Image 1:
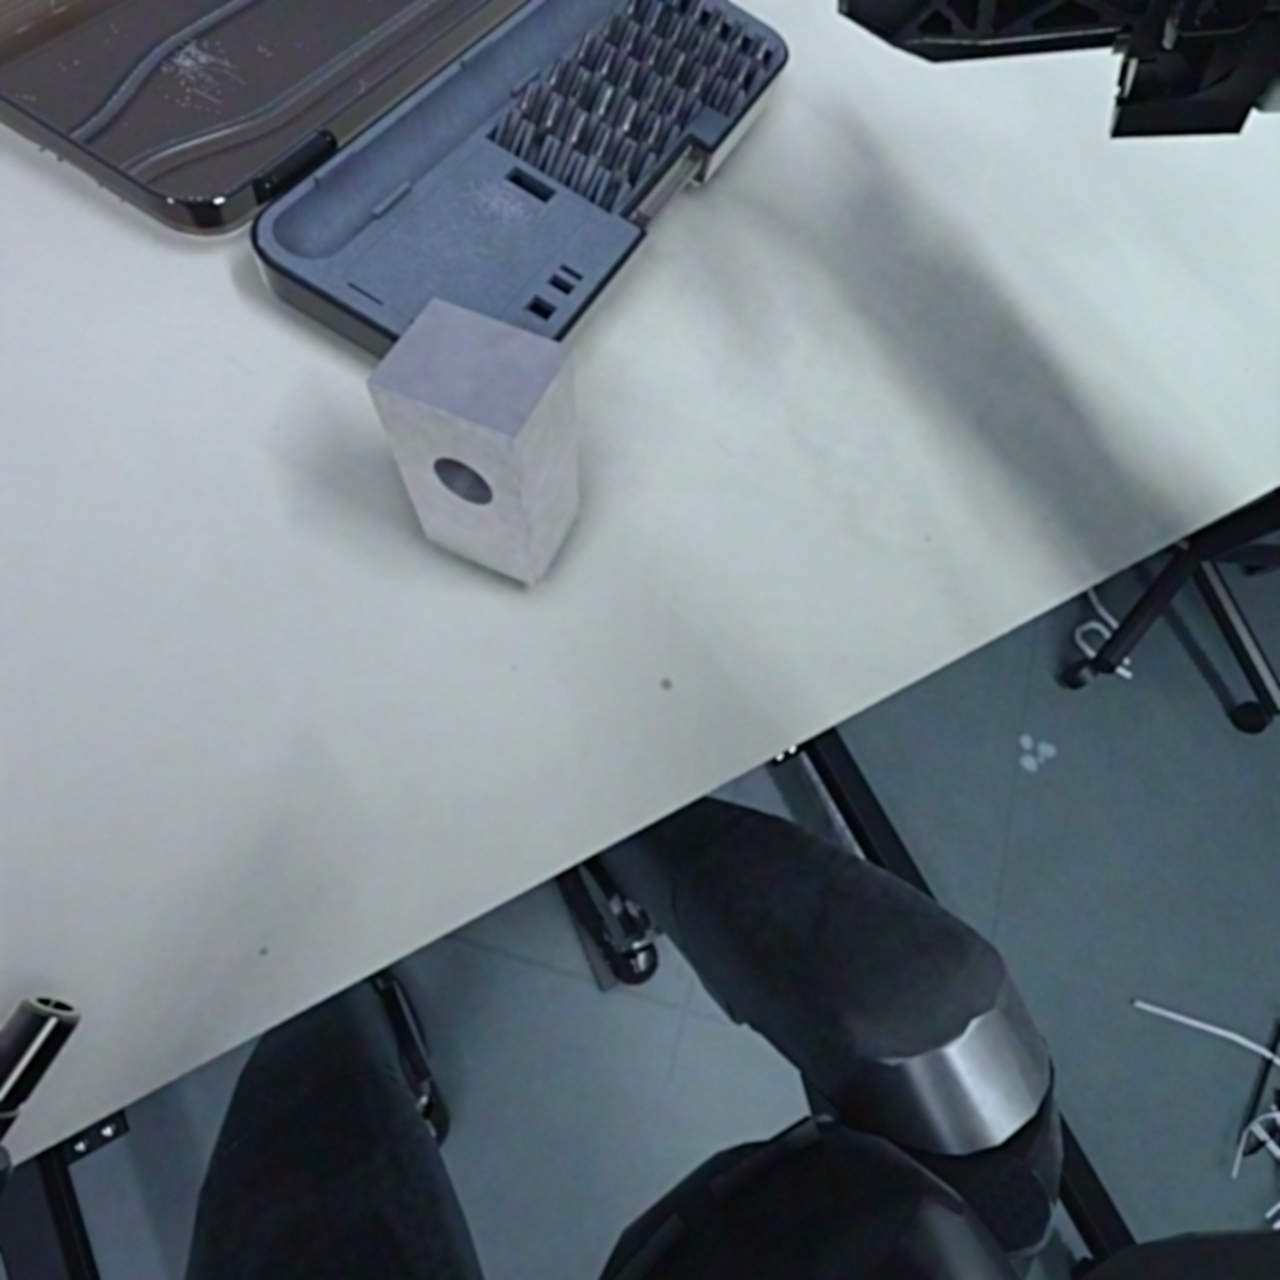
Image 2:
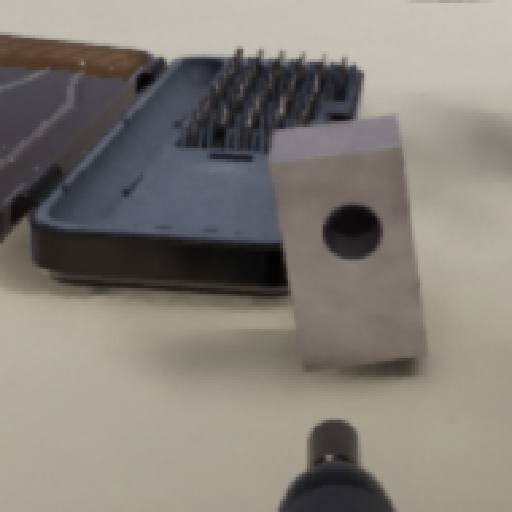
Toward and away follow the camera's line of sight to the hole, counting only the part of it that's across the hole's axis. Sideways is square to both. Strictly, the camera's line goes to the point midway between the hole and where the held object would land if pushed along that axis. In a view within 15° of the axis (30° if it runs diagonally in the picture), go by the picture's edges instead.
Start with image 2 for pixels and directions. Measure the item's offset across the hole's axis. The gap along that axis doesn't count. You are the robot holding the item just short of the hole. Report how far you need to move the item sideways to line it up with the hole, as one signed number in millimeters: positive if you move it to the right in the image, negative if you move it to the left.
+3.5 mm
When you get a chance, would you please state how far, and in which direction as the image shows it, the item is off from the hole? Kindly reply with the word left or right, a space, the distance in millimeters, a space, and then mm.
left 3.5 mm
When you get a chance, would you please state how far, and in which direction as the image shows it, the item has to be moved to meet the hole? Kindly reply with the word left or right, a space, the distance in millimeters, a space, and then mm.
right 3.5 mm
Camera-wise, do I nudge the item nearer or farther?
farther
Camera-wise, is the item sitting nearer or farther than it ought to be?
nearer
